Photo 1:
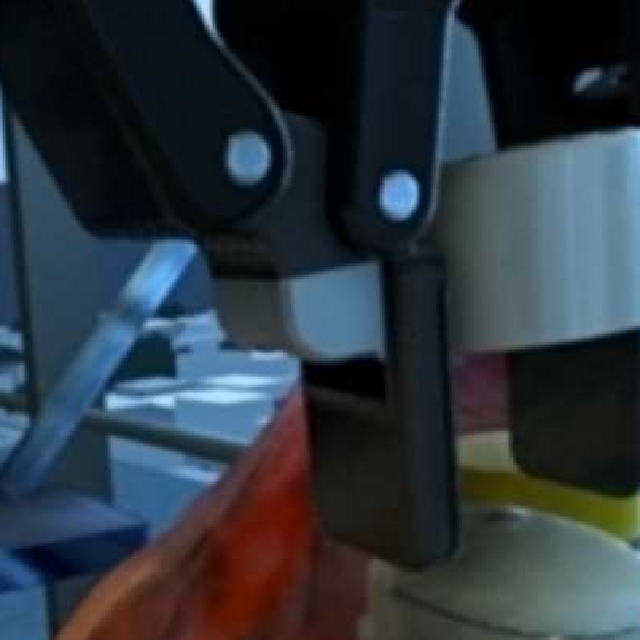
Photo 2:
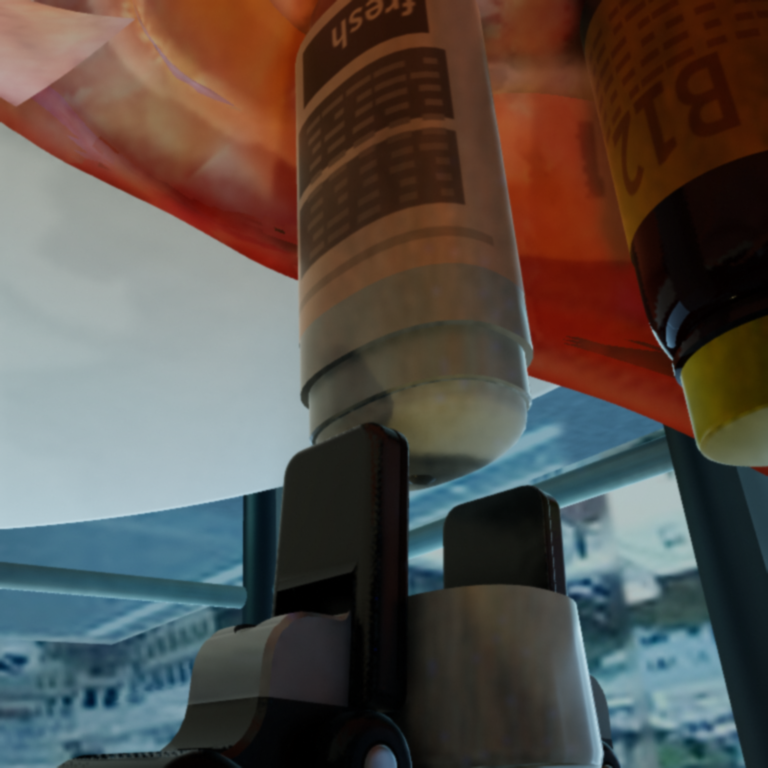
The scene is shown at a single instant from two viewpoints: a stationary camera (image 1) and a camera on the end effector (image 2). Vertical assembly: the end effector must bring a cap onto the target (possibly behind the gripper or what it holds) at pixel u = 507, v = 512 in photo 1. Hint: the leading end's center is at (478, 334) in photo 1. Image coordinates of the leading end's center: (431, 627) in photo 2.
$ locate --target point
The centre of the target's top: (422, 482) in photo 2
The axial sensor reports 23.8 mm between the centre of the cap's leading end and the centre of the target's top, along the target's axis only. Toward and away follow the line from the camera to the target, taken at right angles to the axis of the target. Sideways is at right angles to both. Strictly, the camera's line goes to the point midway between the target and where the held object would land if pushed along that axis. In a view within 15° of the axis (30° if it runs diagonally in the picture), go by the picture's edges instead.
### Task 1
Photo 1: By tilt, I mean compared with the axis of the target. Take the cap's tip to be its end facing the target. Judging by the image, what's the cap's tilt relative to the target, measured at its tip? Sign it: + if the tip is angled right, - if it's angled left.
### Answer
5°

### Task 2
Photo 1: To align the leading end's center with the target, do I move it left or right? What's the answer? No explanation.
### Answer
Right

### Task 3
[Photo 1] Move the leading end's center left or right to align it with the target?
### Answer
Right
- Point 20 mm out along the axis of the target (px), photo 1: (509, 361)
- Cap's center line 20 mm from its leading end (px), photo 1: (463, 175)
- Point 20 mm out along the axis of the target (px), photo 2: (433, 605)
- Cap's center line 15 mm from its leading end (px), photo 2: (441, 737)
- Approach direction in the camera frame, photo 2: [-0.07, -0.90, 0.43]
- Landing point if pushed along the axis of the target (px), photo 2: (417, 475)
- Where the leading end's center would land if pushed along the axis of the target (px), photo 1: (477, 512)

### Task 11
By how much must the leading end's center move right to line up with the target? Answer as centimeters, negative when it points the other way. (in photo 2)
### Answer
+0.1

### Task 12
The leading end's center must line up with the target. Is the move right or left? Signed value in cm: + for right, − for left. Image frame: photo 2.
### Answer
+0.1
